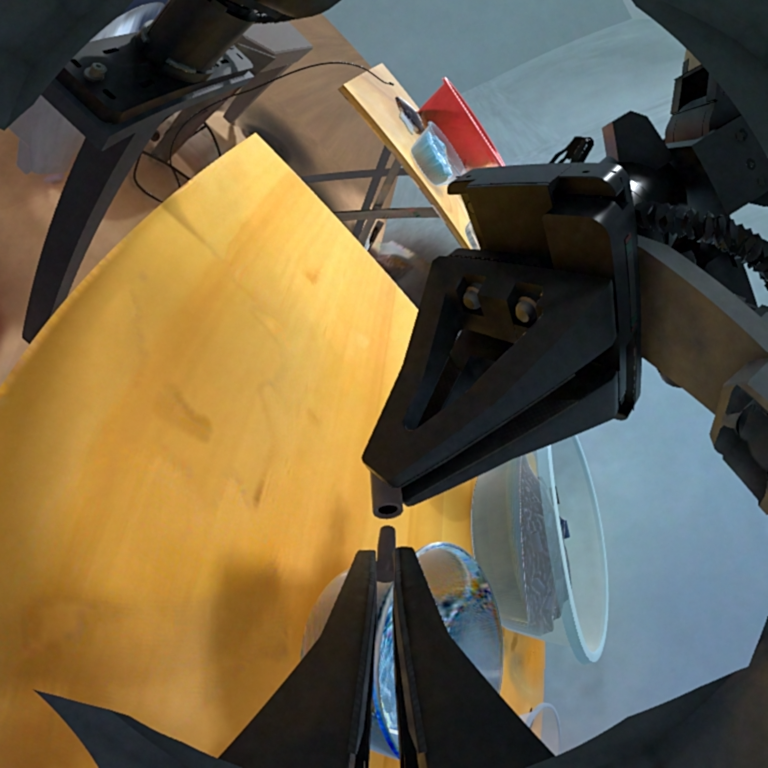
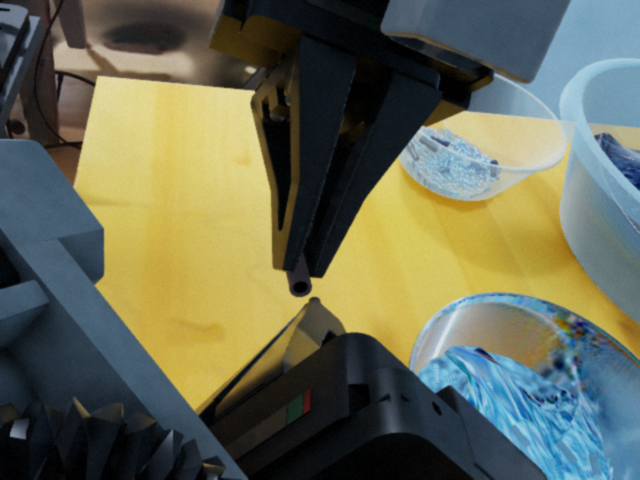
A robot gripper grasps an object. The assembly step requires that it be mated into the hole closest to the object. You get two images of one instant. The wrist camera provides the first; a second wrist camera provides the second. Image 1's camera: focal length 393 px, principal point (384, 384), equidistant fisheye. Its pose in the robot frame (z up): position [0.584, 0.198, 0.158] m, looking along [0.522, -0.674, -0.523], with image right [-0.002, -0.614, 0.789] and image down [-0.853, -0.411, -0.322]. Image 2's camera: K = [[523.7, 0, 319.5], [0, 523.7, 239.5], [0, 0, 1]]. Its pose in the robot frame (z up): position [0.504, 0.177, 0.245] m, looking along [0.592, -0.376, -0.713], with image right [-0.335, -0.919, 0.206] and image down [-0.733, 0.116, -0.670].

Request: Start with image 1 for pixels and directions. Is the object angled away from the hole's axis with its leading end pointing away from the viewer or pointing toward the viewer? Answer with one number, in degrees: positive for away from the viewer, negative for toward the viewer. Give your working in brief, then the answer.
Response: If it were straight, the object would be seen about 60° from end-on
It's seen about 51° from end-on
Its rear end leans 60 - 51 = 9° toward the viewer, so its leading end points away from the viewer
Answer: 9
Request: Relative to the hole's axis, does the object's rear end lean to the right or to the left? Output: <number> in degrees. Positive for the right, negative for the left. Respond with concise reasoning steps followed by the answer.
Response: Leading end at (387, 530)
10 mm back along its center line: (385, 558)
If it were straight, that would be at (389, 561)
The difference has a component of 3.8 px to the left
At about 3.73 px/mm, that's 3.8 / 3.73 = 1.0 mm
Its rear end leans asin(1.0 / 10) = 6° that way, so its leading end points to the right
Answer: -6
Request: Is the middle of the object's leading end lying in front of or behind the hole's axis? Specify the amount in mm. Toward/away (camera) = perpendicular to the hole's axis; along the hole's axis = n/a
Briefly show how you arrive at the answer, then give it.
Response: Image 1: leading end at (387, 530), hole at (388, 511)
Image 2: leading end at (314, 301), hole at (300, 288)
Let g be the gap along the axis, d the offset away from image 1's camera, and s the offset to the right in image 1
s ≈ -0.5 mm
In image 1 it looks 5.5 mm out along the axis: 0.84 g + 0.55 d = 5.5
In image 2 it looks 4.1 mm across the axis (right is positive): 0.63 d + 0.78 s = 4.1
Solving: g = 1.9 mm, d = 7.1 mm
Answer: 7.1 mm behind
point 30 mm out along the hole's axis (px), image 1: (396, 615)
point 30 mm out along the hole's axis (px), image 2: (311, 346)
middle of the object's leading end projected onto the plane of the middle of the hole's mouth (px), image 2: (314, 298)
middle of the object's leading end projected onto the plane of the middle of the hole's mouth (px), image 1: (387, 524)
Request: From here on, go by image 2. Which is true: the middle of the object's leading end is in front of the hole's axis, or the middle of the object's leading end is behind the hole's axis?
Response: behind
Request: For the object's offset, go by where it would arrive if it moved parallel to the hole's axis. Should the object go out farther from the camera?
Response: No
